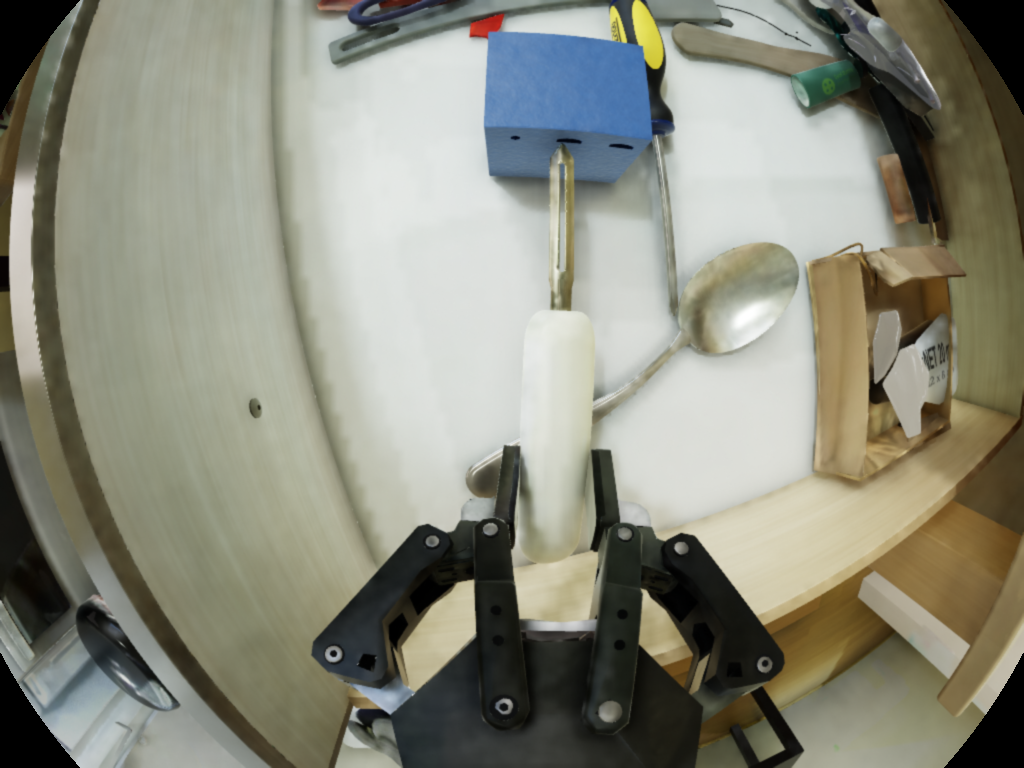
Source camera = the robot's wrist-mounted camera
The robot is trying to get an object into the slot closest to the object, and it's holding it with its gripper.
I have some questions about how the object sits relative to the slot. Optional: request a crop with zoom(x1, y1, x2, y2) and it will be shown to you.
zoom(510, 130, 610, 230)
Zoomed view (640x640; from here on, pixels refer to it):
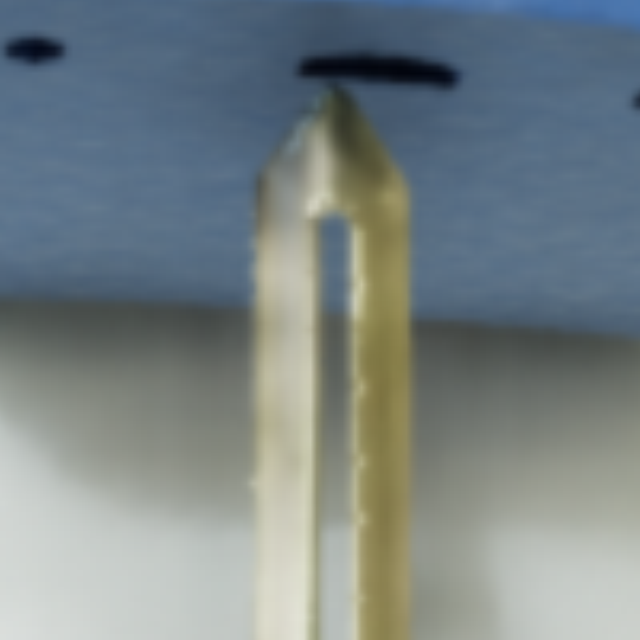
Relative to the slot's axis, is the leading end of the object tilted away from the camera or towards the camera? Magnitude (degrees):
1° towards
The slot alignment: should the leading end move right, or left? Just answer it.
Right
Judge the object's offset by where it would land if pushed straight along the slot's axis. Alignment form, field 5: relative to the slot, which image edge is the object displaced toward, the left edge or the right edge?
Left edge
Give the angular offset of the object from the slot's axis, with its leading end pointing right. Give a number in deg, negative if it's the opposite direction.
+1
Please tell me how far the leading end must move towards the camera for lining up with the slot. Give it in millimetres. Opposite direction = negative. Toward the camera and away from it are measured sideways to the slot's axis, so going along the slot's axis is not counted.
-1.2
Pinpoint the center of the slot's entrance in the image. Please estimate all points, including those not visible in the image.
(381, 68)
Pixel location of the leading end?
(334, 86)
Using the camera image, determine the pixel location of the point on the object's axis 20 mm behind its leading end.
(333, 369)
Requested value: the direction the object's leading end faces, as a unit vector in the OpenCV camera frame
[0.03, -0.98, -0.19]
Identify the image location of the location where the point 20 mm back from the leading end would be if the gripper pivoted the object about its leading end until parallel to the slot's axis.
(336, 367)
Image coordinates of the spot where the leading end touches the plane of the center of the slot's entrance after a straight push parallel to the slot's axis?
(334, 60)
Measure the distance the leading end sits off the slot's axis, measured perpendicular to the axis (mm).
3.3
